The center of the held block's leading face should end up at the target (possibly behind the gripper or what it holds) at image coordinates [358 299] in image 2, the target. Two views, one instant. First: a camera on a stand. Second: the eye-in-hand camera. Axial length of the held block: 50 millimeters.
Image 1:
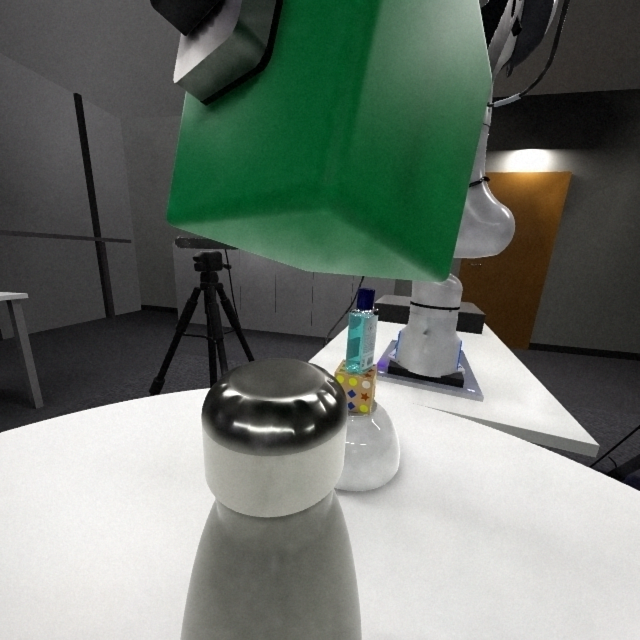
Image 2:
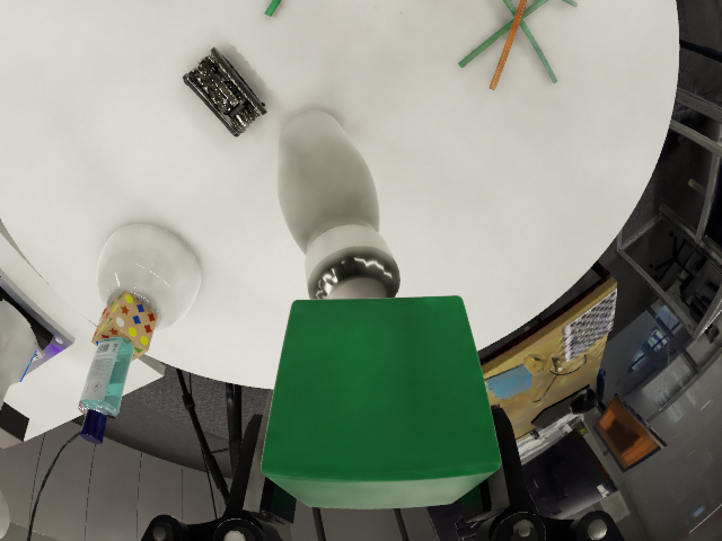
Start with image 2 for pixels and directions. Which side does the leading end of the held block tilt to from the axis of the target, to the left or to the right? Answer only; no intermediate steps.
Right
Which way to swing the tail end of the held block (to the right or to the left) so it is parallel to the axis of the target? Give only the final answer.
Right
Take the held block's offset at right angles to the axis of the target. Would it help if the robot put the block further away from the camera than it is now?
Yes
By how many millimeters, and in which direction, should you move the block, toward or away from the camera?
11.4 mm away from the camera
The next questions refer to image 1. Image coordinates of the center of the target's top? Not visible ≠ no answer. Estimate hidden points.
x=278, y=375
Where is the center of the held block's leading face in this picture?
x=311, y=256
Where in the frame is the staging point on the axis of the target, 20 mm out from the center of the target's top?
x=279, y=309
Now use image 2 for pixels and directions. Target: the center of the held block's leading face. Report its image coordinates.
x=377, y=347
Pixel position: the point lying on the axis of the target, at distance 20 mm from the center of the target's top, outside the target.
x=369, y=334
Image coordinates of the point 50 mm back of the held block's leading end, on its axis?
x=380, y=498
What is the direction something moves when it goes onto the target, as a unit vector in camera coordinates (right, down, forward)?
[-0.21, -0.62, 0.75]
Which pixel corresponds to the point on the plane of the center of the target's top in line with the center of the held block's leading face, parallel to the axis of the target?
x=356, y=280
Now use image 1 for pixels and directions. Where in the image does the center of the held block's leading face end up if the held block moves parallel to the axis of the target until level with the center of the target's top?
x=306, y=388
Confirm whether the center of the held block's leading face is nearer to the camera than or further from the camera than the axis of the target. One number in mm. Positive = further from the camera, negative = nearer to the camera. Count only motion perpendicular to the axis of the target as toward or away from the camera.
-8.2
